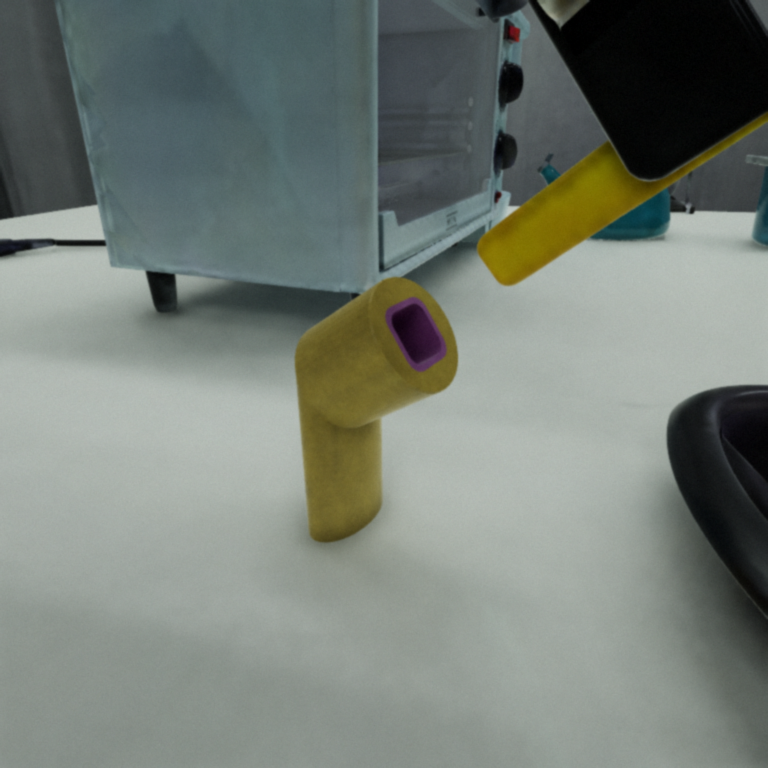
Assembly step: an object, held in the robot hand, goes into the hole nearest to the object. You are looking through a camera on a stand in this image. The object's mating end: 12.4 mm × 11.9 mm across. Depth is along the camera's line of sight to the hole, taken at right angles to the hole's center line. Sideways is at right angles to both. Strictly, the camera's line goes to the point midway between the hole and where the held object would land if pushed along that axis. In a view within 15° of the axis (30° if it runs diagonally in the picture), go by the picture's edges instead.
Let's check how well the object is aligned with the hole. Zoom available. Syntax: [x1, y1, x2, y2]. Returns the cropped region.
[290, 20, 700, 430]
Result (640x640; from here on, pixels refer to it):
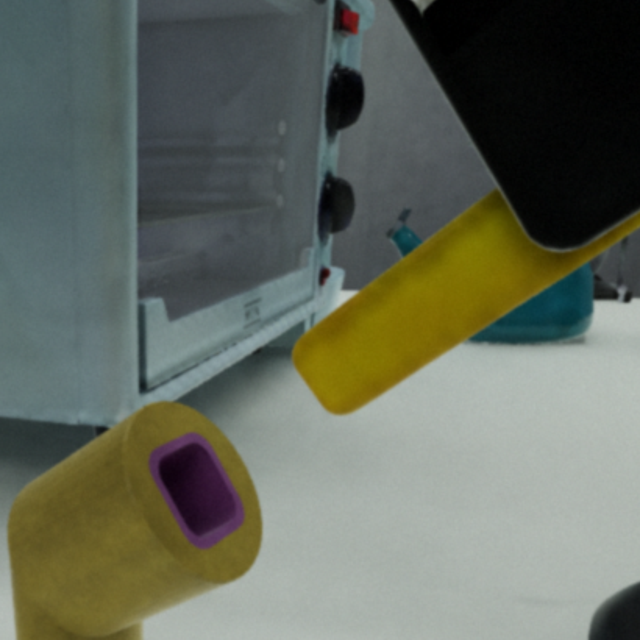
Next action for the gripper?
Tilt the object's tail end 4 deg down in the image, pivoting on its leading end. Twist it 7 deg clockwise, as seen from its tail end. Move the object 0.0051 m down in the image. Then slide it straight in.
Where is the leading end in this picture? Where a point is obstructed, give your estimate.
[317, 379]
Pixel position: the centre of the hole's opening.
[198, 489]
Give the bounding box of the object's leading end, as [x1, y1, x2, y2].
[279, 335, 353, 427]
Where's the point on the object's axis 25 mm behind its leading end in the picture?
[489, 259]
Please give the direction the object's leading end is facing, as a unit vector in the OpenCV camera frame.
[-0.65, 0.40, 0.65]
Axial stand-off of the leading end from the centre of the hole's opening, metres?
0.0257 m
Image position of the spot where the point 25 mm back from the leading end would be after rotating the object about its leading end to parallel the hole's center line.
[497, 274]
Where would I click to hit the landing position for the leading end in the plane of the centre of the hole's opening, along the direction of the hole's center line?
[181, 460]
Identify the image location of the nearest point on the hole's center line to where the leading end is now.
[337, 413]
